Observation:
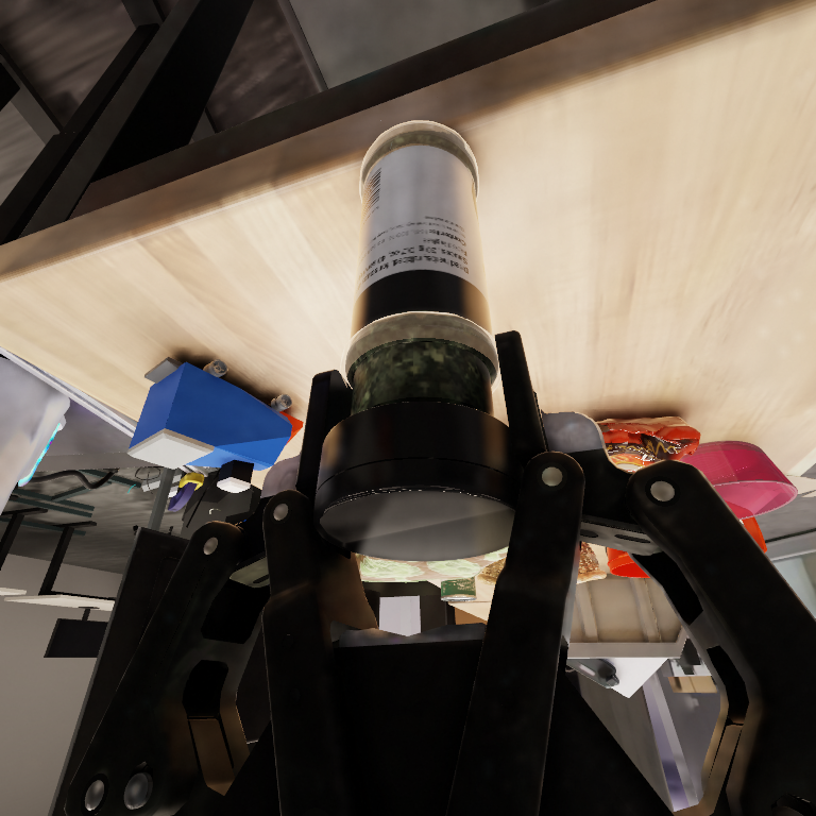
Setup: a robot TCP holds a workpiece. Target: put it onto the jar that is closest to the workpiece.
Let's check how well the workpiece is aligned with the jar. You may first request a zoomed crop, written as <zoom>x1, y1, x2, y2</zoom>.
<zoom>260, 230, 580, 550</zoom>
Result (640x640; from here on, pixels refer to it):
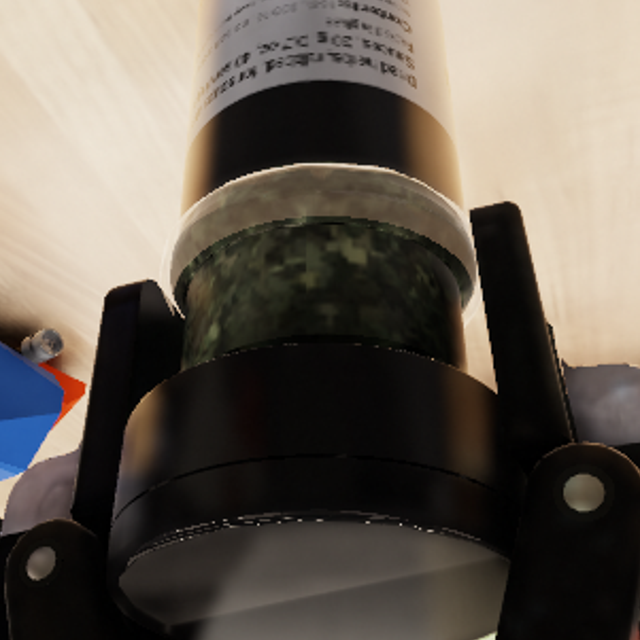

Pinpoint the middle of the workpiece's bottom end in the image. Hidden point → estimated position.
[321, 454]

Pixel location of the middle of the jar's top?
[324, 409]

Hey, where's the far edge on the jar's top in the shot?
[324, 466]

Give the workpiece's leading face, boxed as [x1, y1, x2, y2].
[124, 340, 519, 533]

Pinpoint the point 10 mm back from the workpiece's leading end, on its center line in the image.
[321, 527]

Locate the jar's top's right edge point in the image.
[470, 408]

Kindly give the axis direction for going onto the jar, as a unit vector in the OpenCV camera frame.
[0.00, -0.86, 0.50]

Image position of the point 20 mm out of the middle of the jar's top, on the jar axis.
[325, 545]

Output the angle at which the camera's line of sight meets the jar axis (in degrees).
63.4°

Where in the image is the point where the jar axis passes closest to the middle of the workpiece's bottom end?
[325, 479]

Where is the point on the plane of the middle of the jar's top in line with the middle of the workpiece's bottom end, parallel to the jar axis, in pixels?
[320, 381]

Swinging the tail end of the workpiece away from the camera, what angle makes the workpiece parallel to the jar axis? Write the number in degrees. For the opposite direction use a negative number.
+4.8

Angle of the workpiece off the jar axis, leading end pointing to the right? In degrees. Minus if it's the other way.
+0.4

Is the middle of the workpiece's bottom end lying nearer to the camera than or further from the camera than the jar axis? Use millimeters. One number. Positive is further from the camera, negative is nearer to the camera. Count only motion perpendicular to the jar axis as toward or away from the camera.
-8.5

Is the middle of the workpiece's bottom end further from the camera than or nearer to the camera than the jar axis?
nearer
